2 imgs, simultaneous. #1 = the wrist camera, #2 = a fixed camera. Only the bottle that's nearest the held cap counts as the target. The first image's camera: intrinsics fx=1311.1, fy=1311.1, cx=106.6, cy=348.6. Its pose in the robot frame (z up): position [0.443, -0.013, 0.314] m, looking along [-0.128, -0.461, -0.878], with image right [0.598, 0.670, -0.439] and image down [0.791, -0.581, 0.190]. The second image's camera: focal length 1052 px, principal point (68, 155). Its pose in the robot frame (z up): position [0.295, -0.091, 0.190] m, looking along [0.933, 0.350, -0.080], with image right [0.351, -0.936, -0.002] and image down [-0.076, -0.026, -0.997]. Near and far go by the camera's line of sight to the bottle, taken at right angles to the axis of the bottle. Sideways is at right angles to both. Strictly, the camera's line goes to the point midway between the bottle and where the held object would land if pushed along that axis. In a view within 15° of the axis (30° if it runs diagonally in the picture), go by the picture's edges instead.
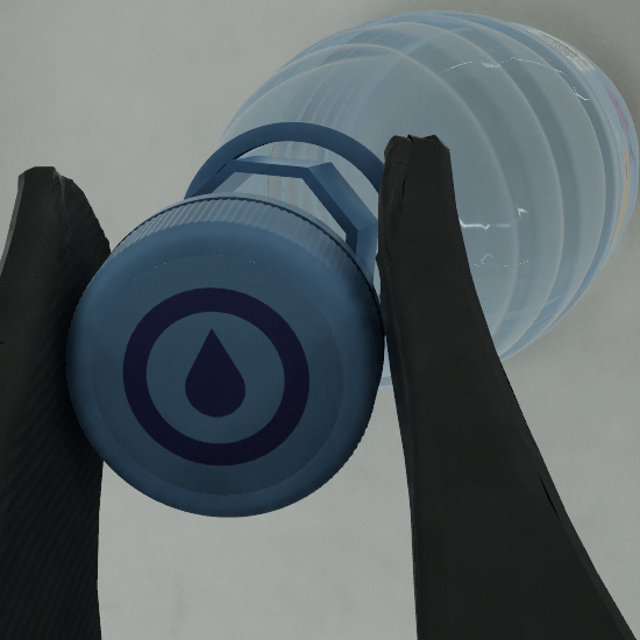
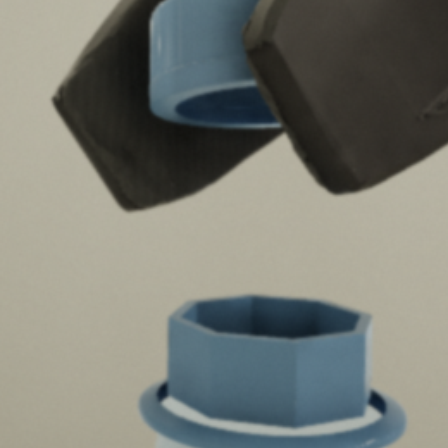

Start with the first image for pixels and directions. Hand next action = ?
Tilt the held cap's rear end 11° toward the top of the picture and 9° away from the viewer, pivoting on its leading end. Move the held cap 7.0 mm toward the top of the picture and 3.5 mm away from the viewer. Then slide it straight on.
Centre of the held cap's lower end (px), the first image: (234, 337)
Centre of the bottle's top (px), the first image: (260, 258)
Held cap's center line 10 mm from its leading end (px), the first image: (219, 367)
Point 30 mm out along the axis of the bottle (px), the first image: (164, 295)
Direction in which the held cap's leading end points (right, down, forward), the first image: [0.23, -0.30, 0.92]
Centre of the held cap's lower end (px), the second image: (271, 105)
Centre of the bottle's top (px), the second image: (270, 316)
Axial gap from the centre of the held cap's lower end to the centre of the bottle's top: 25.8 mm
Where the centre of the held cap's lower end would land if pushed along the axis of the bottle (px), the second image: (268, 302)
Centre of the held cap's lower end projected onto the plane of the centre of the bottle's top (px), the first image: (308, 299)
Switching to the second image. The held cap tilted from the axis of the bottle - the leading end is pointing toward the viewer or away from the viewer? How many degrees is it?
14° toward
